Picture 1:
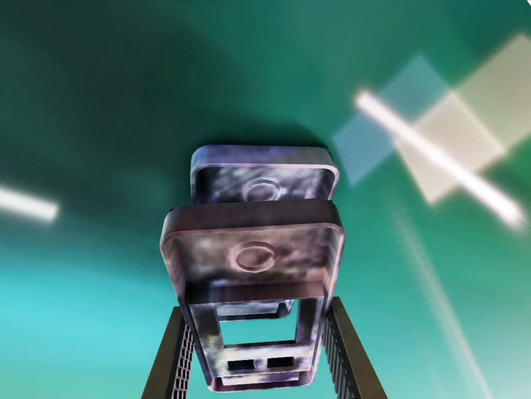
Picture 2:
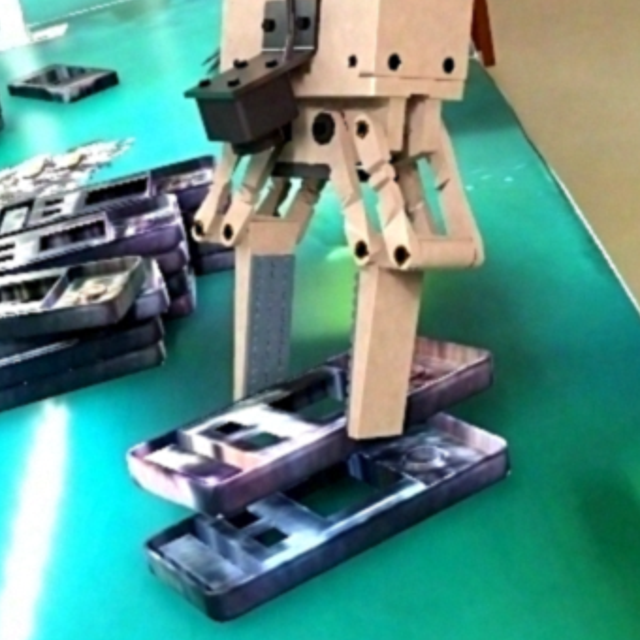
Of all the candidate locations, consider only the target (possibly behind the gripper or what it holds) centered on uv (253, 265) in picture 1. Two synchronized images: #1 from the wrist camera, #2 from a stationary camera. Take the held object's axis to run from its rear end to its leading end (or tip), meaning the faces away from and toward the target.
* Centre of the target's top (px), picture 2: x=323, y=492
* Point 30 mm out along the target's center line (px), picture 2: x=306, y=420
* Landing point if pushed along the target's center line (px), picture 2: x=328, y=489

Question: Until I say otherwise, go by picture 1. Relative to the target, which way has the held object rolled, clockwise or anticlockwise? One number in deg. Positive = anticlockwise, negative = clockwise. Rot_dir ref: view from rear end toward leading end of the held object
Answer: +7

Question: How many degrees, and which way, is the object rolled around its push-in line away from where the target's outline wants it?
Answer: 7° counterclockwise.
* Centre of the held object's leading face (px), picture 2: x=316, y=433
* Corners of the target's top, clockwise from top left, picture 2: x=133, y=542, x=419, y=401, x=516, y=442, x=210, y=600

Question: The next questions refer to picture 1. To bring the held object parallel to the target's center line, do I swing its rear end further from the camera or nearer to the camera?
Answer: Further
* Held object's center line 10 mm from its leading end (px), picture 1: x=258, y=329
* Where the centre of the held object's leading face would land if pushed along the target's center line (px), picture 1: x=253, y=262
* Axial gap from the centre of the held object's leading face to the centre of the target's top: 23 mm

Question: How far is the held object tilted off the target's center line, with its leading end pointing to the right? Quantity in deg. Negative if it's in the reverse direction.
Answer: +2

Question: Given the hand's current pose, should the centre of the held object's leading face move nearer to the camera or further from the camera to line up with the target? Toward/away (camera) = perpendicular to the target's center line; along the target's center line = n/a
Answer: Further

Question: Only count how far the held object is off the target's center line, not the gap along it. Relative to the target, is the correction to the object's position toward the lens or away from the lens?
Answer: Away from the lens
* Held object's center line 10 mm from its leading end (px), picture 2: x=311, y=407
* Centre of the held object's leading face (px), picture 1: x=257, y=307

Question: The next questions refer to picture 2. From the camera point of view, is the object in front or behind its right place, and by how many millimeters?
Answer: Behind, 2 mm
